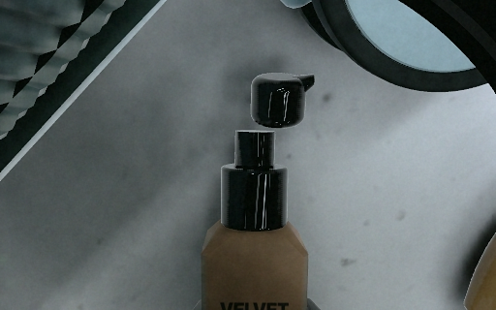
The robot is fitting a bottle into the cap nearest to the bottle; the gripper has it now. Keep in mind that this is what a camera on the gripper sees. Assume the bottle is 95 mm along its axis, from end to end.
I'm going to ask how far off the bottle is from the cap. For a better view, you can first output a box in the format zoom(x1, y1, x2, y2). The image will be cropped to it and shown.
zoom(170, 70, 370, 270)
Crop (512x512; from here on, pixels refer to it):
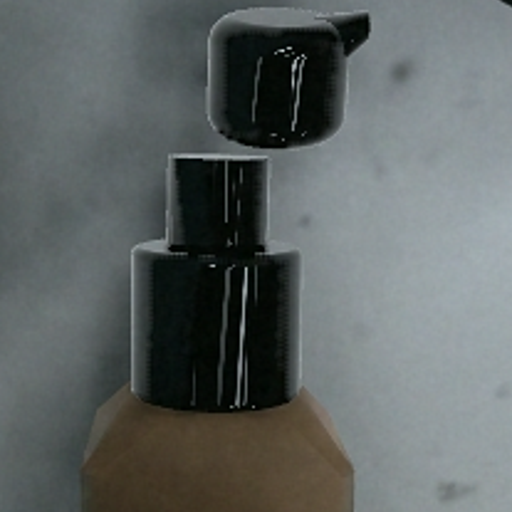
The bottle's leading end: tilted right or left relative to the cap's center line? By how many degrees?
1° left
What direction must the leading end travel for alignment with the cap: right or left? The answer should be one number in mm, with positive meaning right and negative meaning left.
6.0
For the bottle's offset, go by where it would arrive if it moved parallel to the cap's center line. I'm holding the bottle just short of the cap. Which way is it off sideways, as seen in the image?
Left.
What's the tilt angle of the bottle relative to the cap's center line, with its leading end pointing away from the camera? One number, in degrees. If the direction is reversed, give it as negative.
15
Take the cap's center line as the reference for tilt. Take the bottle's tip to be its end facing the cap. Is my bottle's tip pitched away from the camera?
Yes.
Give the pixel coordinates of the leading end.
(219,156)
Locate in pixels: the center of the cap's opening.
(274,133)
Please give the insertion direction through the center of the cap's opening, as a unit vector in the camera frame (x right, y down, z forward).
[0.02, -0.94, -0.35]
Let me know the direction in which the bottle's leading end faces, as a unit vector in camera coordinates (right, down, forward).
[0.01, -1.00, -0.10]
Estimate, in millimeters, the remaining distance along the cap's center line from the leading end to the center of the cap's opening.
3.2 mm
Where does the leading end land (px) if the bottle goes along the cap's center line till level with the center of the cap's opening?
(219,128)
